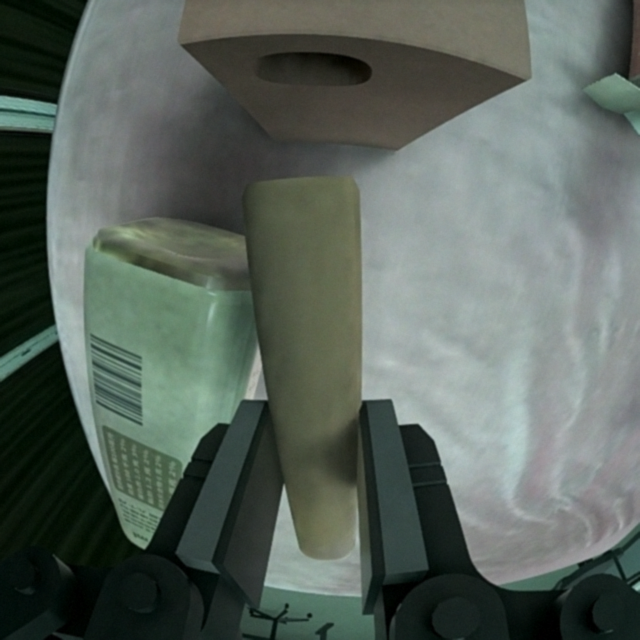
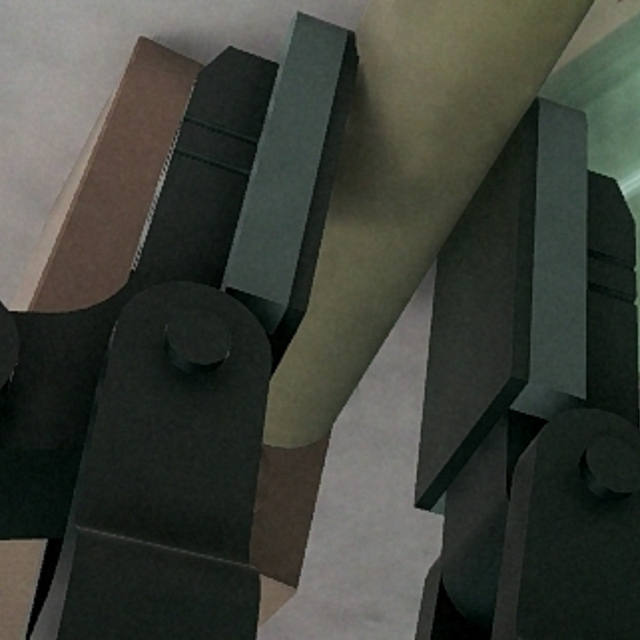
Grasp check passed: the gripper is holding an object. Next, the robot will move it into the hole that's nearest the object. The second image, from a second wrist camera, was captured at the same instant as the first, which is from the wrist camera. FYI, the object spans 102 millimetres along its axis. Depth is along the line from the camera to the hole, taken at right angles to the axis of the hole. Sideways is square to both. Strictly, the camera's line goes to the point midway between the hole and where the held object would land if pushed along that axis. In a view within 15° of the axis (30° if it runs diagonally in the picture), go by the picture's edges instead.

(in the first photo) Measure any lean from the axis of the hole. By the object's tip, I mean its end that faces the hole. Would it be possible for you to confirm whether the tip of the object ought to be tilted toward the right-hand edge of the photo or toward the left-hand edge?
It ought to be tilted toward the right-hand edge.

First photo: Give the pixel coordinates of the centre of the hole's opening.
[311, 70]

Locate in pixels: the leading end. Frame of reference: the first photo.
[299, 180]

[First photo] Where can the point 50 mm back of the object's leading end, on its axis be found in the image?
[318, 437]

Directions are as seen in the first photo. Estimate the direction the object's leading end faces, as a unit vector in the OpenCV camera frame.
[-0.05, -0.92, -0.38]

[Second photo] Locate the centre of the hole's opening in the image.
[206, 463]

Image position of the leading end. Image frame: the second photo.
[263, 400]

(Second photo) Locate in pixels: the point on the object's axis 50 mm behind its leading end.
[403, 140]

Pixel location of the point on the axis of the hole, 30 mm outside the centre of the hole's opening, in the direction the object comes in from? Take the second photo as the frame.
[298, 351]

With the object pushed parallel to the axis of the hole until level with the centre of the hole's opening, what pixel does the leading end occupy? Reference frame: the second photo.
[209, 465]

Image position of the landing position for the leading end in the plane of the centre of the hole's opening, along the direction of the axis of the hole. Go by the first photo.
[308, 70]

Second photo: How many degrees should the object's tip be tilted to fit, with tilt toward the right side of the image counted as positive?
-6.6°

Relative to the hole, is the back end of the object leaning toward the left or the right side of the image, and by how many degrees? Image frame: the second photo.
Toward the left side, 6.6 degrees
